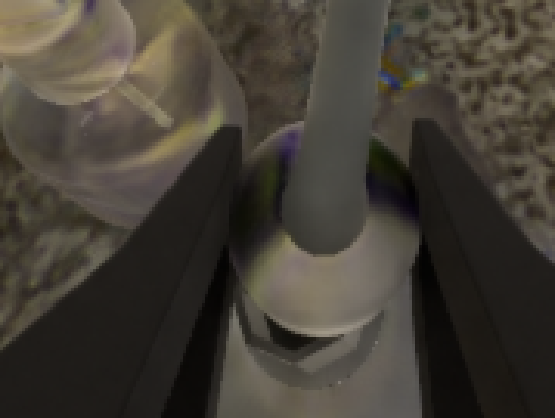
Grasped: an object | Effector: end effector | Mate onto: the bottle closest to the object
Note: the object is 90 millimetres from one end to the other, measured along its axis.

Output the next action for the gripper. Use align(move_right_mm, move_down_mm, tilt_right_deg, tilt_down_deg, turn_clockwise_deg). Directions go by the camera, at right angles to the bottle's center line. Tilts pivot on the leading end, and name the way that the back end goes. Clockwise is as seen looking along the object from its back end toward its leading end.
align(-5.0, 5.2, -9, -4, 0)
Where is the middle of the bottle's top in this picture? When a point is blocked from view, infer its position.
[294, 283]
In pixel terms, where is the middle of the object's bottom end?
[323, 238]
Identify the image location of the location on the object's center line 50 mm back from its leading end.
[327, 155]
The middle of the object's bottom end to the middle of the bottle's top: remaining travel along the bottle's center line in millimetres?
Unclear when looking along the axis: about 0 to 8 mm. A look from the side would help.
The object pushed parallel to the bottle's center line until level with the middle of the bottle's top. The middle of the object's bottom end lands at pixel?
[327, 245]
